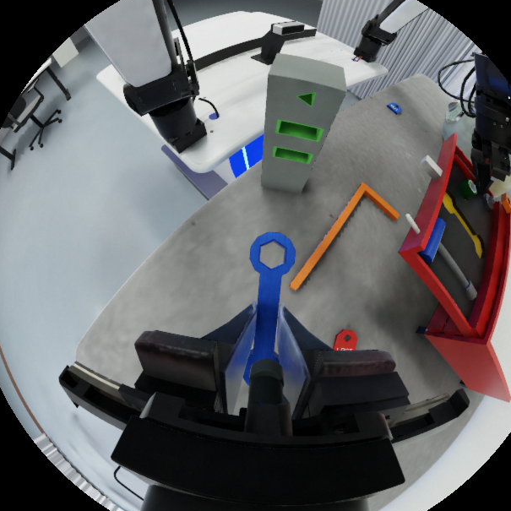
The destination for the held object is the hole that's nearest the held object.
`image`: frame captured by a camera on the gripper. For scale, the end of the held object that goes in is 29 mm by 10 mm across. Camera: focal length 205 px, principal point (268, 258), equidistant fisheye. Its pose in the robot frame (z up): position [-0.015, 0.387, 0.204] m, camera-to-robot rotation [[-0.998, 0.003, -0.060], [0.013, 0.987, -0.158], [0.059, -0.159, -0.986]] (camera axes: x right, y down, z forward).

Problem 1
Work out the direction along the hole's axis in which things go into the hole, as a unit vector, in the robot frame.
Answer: [-0.18, -0.98, 0.00]
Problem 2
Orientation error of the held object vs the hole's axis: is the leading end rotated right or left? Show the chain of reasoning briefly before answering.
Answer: Leading end at (274, 233)
50 mm back along its center line: (267, 307)
If it were straight, that would be at (261, 308)
The difference has a component of 5.9 px right
At about 1.54 px/mm, that's 5.9 / 1.54 = 3.8 mm
Its rear end leans asin(3.8 / 50) = 4° that way, so its leading end points left
So: left
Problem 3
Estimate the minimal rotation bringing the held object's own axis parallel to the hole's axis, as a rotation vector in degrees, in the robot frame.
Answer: [8, -1, -5]
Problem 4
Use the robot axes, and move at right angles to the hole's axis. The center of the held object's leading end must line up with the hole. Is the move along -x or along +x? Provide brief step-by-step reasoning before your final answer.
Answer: Move right ≈ 5.9 mm, along [-0.98, 0.18, 0.06]
Move farther from the camera ≈ -0.2 mm, along [-0.06, 0.01, -1.00]
x: 5.9 × -0.98 + -0.2 × -0.06 = -5.8 mm
So: -x
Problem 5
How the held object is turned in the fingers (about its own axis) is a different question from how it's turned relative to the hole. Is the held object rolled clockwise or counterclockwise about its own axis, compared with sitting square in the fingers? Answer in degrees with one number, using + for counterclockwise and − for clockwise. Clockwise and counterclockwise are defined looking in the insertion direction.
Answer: -1
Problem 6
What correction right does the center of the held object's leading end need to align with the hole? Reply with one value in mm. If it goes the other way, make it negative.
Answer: +5.9
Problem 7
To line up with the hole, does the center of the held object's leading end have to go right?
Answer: yes
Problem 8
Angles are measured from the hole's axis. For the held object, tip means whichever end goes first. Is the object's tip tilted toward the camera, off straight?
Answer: Yes.
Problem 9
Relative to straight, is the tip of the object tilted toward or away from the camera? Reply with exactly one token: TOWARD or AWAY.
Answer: TOWARD
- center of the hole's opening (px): (299, 130)
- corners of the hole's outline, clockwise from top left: (280, 120), (320, 129), (316, 140), (278, 132)
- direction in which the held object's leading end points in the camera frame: [0.09, -1.00, 0.02]
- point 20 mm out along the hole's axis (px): (296, 146)
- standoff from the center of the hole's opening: 96.6 mm
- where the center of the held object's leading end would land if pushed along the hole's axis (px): (292, 129)
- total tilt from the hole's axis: 9°
